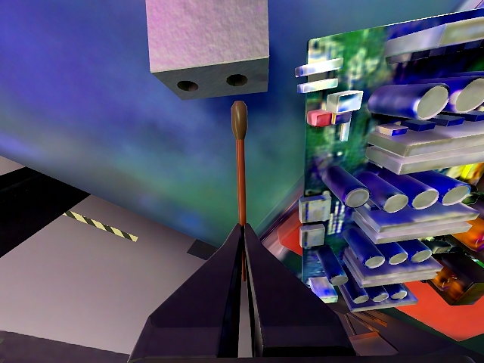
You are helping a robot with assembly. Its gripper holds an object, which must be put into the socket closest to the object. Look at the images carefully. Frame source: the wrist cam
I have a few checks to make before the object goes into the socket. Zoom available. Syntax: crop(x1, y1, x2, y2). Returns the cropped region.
crop(180, 50, 300, 170)
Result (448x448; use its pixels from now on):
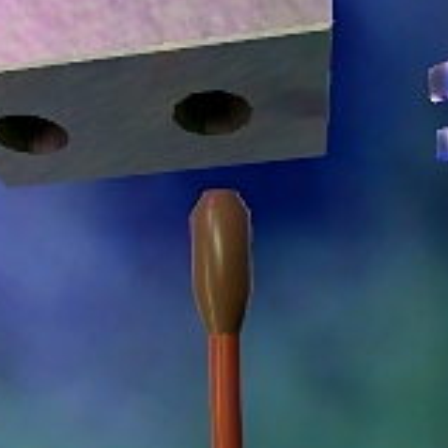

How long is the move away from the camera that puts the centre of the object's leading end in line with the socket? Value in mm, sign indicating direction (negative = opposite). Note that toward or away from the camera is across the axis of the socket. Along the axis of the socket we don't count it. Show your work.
Leading end at (219, 192), socket at (212, 114)
Gap along the axis ≈ 12.4 mm
Pushed straight in, it lands at (216, 105)
Its miss has a component of 9.0 px towards the camera
Scale that way ≈ 3.81 px/mm
Offset = 9.0 / 3.81 = 2.4 mm
Answer: 2.4

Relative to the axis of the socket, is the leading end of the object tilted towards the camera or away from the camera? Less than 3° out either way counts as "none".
Towards

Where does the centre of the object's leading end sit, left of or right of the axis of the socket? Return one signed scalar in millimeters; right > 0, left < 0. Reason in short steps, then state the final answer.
Leading end at (219, 192), socket at (212, 114)
Gap along the axis ≈ 12.4 mm
Pushed straight in, it lands at (216, 105)
Its miss has a component of 3.9 px right
Scale that way ≈ 6.81 px/mm
Offset = 3.9 / 6.81 = 0.6 mm
Answer: 0.6

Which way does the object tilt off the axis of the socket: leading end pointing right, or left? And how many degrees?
Right, 1°

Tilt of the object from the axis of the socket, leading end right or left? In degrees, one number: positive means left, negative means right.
-1

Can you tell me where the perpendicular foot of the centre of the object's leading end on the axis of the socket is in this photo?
(216, 199)
